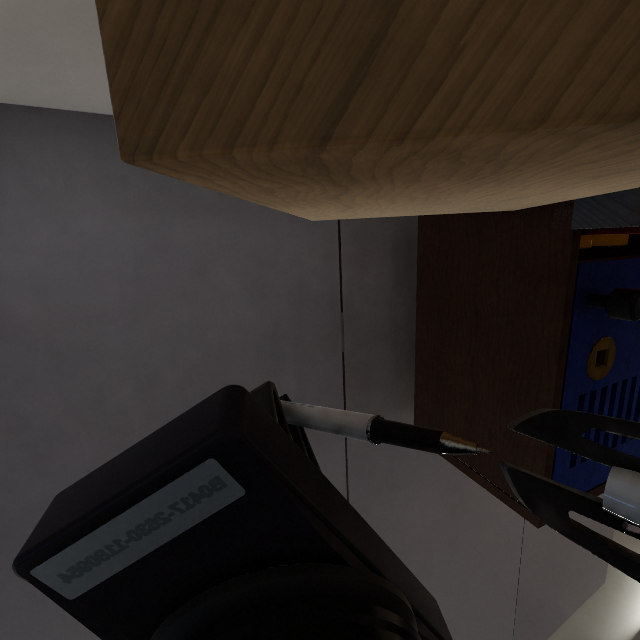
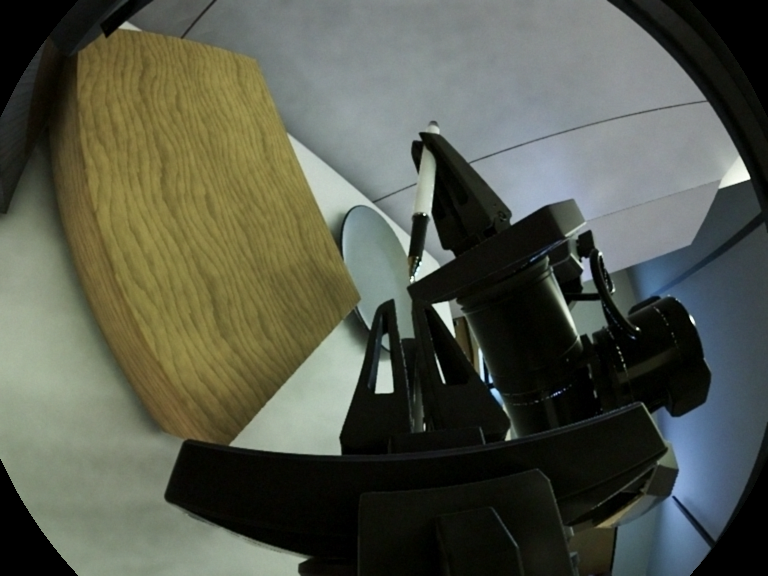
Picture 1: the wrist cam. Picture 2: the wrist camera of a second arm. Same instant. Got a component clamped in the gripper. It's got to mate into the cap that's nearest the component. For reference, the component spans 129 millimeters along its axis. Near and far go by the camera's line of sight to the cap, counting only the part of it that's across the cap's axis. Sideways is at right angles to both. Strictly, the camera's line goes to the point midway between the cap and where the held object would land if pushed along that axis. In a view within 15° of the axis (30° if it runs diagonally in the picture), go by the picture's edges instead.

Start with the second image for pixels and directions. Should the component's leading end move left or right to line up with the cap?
Left

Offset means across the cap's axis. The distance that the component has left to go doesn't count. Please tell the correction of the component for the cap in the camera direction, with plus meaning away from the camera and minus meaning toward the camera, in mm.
+4 mm

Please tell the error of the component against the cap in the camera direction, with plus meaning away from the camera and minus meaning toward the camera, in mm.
-4 mm

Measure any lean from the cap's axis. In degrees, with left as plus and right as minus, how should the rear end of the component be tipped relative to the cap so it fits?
+12°

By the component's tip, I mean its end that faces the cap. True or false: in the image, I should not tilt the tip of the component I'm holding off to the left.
True
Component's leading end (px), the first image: (492, 452)
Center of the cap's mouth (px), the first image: (609, 487)
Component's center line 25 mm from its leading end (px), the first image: (407, 435)
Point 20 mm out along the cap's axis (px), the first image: (502, 445)
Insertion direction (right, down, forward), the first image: [0.63, 0.12, -0.77]
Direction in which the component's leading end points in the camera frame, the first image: [0.67, -0.08, -0.74]
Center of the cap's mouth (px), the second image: (406, 341)
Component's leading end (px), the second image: (410, 285)
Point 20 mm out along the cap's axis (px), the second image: (404, 296)
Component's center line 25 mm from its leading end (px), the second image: (418, 238)
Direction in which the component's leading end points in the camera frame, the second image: [-0.18, 0.88, -0.43]
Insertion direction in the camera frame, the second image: [0.03, 0.89, -0.46]
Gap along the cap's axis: 23 mm
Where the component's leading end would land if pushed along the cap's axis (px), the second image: (414, 338)
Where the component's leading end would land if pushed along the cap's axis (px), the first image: (610, 501)

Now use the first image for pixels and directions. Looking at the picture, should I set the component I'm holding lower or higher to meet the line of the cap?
higher
